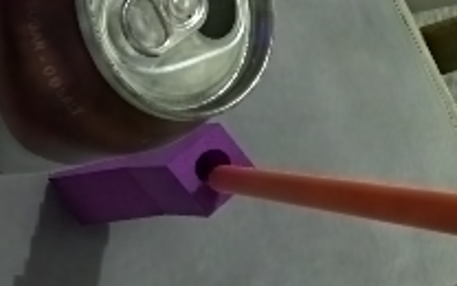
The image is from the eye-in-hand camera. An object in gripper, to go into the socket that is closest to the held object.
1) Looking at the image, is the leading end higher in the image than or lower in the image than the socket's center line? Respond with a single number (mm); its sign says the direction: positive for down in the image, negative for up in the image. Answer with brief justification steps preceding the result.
Leading end at [222, 178], socket at [213, 166]
Gap along the axis ≈ 4.0 mm
Pushed straight in, it lands at [216, 178]
Its miss has a component of 11.9 px down in the image
Scale that way ≈ 3.34 px/mm
Offset = 11.9 / 3.34 = 3.6 mm
Final answer: 3.6

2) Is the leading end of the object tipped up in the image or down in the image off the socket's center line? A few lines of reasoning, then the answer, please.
Leading end at [222, 178]
50 mm back along its center line: [288, 188]
If it were straight, that would be at [304, 177]
The difference has a component of 10.1 px down in the image
At about 3.85 px/mm, that's 10.1 / 3.85 = 2.6 mm
Its tail end leans asin(2.6 / 50) = 3° that way, so its leading end points up in the image
Final answer: Up

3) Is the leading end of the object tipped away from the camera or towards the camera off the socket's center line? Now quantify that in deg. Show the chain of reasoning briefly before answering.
Leading end at [222, 178]
50 mm back along its center line: [288, 188]
If it were straight, that would be at [304, 177]
The difference has a component of 15.6 px towards the camera
At about 3.6 px/mm, that's 15.6 / 3.6 = 4.3 mm
Its tail end leans asin(4.3 / 50) = 5° that way, so its leading end points away from the camera
Final answer: Away, 5 degrees

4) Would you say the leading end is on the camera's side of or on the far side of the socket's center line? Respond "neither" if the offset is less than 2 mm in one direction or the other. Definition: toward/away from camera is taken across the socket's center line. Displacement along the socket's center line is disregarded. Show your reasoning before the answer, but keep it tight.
Leading end at [222, 178], socket at [213, 166]
Gap along the axis ≈ 4.0 mm
Pushed straight in, it lands at [216, 178]
Its miss has a component of 4.3 px away from the camera
Scale that way ≈ 3.35 px/mm
Offset = 4.3 / 3.35 = 1.3 mm
Final answer: neither
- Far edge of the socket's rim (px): [230, 166]
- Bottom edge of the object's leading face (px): [220, 191]
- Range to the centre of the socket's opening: 30.7 cm
